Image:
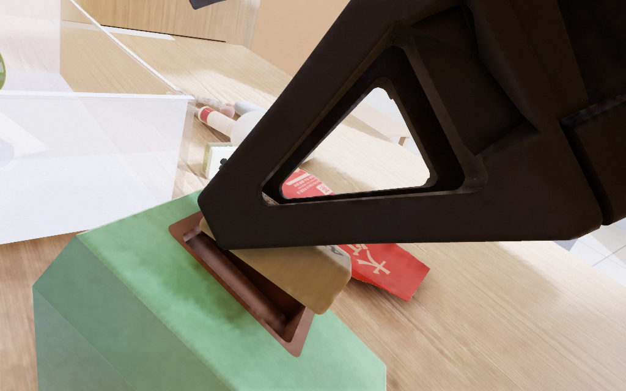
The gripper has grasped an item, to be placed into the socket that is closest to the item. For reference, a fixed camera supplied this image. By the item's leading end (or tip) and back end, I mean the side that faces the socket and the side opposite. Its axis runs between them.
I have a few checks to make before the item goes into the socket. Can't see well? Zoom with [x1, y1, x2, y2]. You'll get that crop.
[70, 141, 320, 391]
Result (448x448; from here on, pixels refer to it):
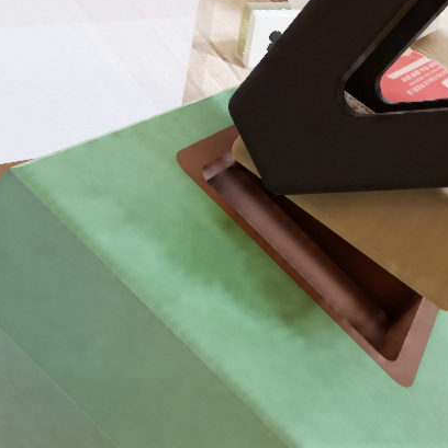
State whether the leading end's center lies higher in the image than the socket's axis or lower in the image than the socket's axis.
lower
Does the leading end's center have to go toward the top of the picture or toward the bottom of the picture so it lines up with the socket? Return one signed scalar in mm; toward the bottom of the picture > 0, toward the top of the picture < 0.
-1.3
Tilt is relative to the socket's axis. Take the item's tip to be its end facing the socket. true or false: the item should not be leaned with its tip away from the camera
false
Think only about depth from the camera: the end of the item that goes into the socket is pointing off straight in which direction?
Toward the camera
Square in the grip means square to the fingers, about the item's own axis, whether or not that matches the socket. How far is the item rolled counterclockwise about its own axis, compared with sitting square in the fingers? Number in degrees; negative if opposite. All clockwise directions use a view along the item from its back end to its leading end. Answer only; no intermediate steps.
0
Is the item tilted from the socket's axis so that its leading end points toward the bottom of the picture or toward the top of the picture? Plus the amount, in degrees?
10° down
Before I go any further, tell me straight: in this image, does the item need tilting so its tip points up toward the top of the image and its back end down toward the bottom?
Yes
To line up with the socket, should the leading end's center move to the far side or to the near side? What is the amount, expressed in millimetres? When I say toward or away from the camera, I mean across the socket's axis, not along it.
2.7 mm to the far side
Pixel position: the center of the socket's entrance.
[322, 237]
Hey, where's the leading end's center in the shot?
[353, 219]
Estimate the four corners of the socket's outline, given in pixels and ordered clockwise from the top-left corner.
[195, 170], [264, 131], [425, 292], [393, 367]
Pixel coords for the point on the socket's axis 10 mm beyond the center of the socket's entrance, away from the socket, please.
[364, 196]
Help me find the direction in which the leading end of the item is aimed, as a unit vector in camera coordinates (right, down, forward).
[-0.58, 0.81, 0.08]
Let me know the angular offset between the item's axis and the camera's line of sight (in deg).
74
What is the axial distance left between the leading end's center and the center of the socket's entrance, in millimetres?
7.2
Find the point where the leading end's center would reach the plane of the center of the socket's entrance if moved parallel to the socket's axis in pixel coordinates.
[322, 248]
